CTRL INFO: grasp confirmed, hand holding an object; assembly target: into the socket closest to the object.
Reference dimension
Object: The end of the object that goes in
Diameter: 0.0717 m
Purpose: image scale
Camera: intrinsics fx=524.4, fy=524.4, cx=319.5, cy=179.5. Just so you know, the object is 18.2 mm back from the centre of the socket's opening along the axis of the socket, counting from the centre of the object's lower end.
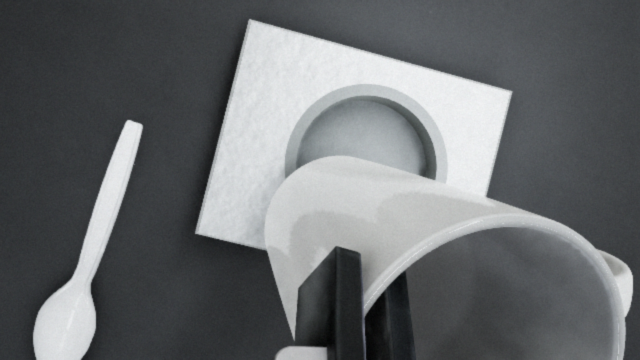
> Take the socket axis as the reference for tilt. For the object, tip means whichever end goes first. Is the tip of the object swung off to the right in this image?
No.
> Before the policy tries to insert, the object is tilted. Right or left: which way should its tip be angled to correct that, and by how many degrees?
Right, 11.2 degrees
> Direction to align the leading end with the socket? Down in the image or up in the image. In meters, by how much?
0.0285 m up
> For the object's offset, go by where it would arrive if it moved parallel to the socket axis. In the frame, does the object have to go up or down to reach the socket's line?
It has to go up in the frame.
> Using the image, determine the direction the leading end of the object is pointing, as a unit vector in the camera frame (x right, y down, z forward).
[-0.27, -0.21, 0.94]
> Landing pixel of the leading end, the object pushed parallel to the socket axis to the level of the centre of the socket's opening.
(331, 222)
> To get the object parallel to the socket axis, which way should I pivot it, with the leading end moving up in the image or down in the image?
Down
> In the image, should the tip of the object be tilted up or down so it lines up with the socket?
down
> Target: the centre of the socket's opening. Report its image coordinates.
(367, 166)
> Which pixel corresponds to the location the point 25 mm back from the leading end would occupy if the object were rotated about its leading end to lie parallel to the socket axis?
(341, 231)
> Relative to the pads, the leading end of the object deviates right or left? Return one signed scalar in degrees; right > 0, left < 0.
-1.2
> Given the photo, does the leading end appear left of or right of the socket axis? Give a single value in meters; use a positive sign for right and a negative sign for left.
-0.0187
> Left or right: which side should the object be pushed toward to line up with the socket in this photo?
right
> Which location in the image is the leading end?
(334, 225)
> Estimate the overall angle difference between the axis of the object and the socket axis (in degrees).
16.1
